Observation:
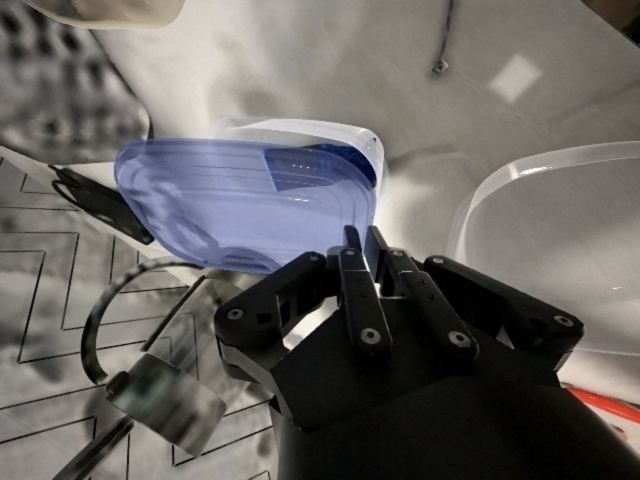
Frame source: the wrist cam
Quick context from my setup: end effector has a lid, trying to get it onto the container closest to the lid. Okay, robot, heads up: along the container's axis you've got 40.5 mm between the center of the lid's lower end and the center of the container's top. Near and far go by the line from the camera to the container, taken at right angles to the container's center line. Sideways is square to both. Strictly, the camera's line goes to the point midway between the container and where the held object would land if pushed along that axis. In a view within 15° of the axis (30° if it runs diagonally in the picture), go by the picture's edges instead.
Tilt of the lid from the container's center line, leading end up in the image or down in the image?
up
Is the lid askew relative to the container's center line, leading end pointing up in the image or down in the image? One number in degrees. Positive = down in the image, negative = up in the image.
-20.8
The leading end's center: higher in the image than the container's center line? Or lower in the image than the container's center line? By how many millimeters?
5 mm higher
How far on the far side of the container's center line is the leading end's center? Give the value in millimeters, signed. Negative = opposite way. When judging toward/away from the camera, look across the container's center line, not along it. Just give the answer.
2
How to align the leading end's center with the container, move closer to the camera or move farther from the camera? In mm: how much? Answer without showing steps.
2 mm closer
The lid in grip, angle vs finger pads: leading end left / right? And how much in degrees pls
4.0 deg right
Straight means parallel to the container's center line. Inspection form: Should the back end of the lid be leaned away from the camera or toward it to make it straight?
The back end should be leaned 4.6° away from the camera.
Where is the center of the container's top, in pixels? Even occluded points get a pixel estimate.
[287, 197]
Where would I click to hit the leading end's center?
[253, 222]
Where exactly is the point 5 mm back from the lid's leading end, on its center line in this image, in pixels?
[251, 227]
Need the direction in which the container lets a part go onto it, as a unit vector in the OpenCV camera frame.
[0.39, -0.60, 0.70]
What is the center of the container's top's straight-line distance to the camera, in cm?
20.7 cm
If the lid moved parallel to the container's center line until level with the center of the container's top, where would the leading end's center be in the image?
[282, 194]
